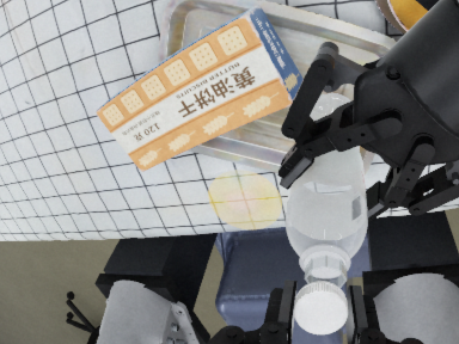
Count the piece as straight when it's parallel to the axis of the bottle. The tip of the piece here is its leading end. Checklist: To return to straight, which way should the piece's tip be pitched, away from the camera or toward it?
The tip should be pitched 23.6° toward the camera.
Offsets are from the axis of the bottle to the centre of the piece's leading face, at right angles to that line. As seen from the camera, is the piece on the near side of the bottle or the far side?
far
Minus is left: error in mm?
-2 mm
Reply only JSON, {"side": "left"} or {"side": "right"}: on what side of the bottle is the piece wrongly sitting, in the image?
{"side": "left"}
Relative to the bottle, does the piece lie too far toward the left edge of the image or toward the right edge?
It lies too far toward the left edge.
